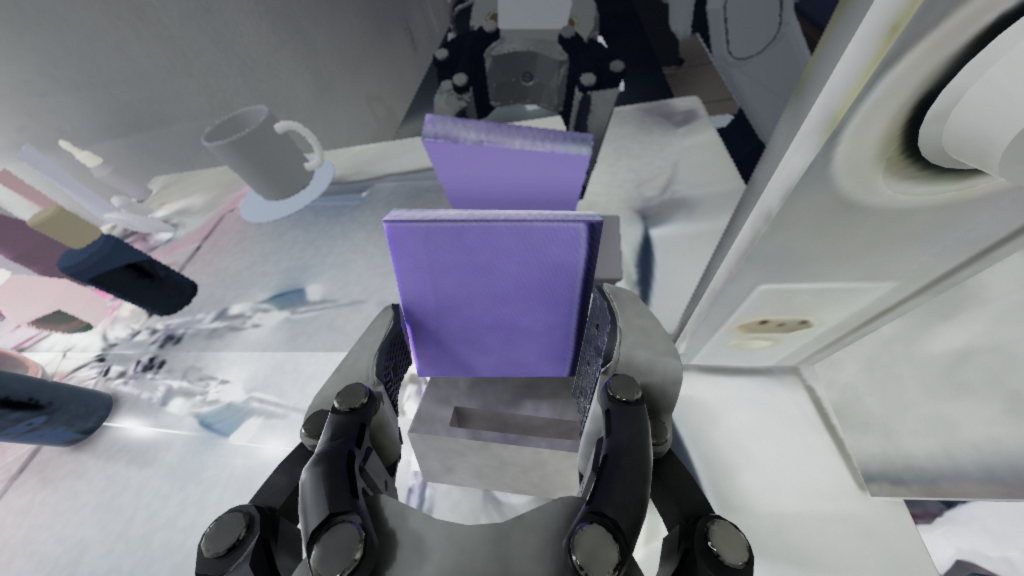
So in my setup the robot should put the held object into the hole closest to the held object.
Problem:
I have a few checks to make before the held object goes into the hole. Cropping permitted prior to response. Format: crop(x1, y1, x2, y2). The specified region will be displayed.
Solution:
crop(340, 130, 730, 520)
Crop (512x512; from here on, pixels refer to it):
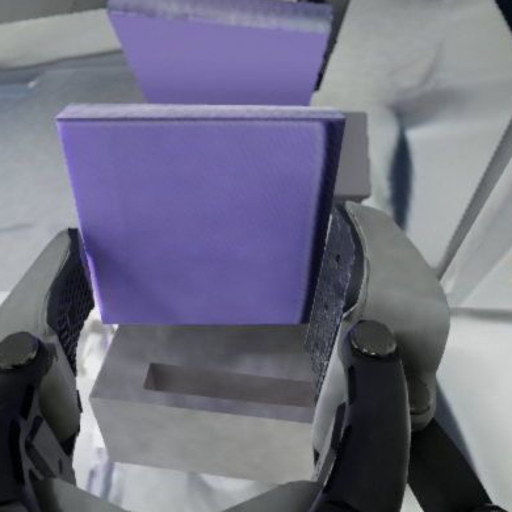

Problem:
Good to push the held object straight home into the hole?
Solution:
Not yet. Turn the held object 7° clockwise, as seen from its rear end. Shift the held object 0.0114 m right and 0.0073 m toward the camera. Then push it straight in.

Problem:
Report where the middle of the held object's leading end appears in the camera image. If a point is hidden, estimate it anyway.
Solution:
[207, 314]

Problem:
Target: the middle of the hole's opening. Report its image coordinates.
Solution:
[238, 385]

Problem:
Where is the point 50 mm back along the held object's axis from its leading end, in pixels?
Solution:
[205, 201]

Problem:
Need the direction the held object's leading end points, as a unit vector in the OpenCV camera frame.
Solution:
[-0.01, 0.81, 0.58]

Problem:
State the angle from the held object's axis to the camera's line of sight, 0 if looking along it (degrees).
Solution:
40°

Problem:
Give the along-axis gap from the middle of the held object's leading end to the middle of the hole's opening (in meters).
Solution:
0.0341 m

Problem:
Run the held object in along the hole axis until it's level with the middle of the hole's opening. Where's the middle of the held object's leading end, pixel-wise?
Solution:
[209, 369]

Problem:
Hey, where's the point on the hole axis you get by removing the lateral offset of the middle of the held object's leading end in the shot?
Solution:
[239, 331]

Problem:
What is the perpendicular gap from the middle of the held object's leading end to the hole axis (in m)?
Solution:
0.0135 m
